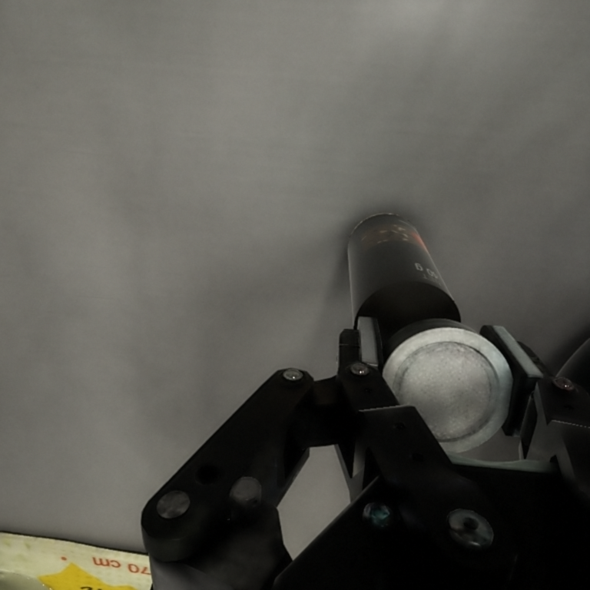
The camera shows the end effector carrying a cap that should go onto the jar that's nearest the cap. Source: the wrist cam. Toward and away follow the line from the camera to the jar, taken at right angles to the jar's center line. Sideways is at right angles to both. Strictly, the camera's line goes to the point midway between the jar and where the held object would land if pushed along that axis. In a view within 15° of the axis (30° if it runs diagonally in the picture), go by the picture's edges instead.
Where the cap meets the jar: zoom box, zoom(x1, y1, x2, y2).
zoom(350, 240, 570, 460)
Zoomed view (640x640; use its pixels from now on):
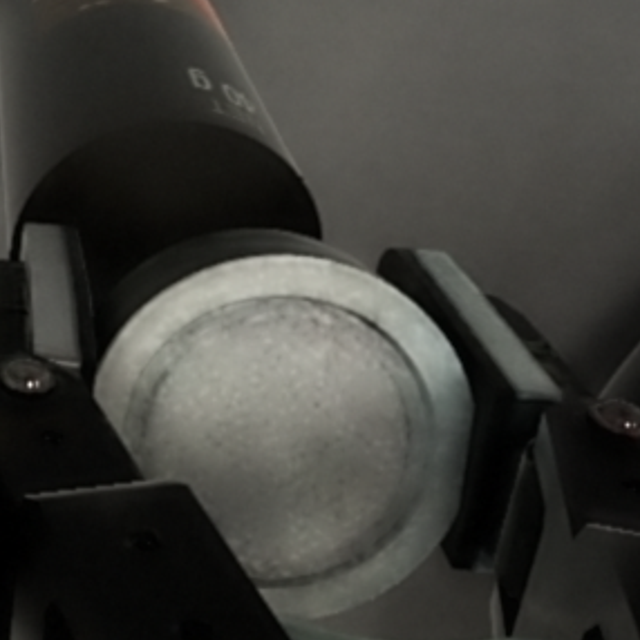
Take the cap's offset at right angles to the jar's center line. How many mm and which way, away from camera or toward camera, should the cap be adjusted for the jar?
5 mm toward the camera.
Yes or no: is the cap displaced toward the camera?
No
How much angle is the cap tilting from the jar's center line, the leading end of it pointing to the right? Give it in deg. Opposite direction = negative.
-6
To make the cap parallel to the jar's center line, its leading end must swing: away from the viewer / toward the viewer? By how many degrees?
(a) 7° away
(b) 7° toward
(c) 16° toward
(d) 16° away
c
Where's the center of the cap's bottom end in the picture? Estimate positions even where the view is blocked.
[246, 401]
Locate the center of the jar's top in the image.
[164, 258]
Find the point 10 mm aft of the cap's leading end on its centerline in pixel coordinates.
[269, 434]
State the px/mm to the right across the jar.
7.8
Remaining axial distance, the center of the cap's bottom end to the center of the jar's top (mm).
26 mm
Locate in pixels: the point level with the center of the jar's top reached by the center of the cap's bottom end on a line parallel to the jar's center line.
[206, 281]
